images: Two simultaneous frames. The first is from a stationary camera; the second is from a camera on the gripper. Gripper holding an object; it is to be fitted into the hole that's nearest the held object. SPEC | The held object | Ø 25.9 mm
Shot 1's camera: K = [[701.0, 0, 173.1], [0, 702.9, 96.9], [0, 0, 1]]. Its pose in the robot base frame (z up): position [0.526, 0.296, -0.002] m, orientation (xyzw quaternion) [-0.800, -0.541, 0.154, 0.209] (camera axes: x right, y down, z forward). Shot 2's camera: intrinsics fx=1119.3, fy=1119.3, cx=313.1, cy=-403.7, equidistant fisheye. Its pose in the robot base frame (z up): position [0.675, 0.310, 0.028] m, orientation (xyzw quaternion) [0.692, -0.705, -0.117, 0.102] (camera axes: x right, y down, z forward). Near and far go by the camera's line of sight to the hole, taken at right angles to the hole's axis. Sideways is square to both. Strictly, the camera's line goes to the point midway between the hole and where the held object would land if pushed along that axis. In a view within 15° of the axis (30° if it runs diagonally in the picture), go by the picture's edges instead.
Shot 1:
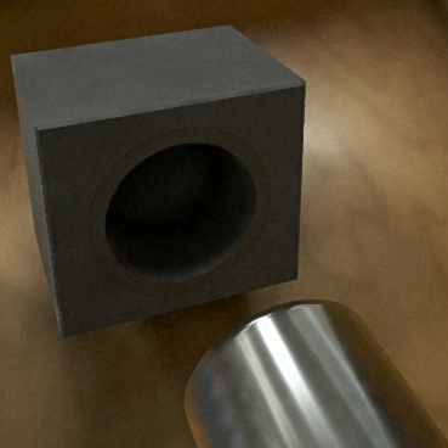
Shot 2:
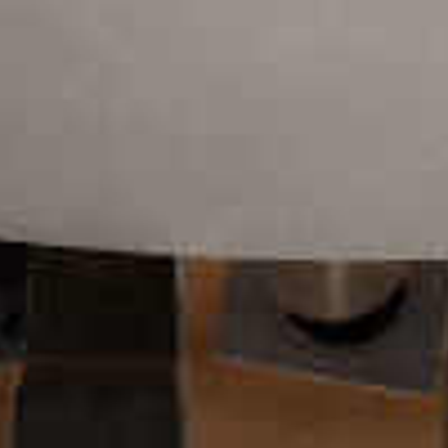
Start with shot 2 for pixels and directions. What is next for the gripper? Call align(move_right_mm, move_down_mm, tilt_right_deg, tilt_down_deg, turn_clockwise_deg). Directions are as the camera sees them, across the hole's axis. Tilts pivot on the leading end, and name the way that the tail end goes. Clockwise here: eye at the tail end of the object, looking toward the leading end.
align(0.7, 4.1, -1, 10, 0)
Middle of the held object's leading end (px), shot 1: (272, 363)
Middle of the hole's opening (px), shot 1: (183, 215)
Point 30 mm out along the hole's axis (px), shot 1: (257, 334)
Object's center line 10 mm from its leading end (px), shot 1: (309, 432)
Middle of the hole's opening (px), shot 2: (340, 283)
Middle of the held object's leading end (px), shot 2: (331, 253)
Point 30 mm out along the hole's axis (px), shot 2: (335, 276)
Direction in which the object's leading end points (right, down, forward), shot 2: [0.03, 0.74, 0.67]
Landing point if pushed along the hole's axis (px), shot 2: (336, 264)
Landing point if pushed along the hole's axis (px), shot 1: (192, 232)
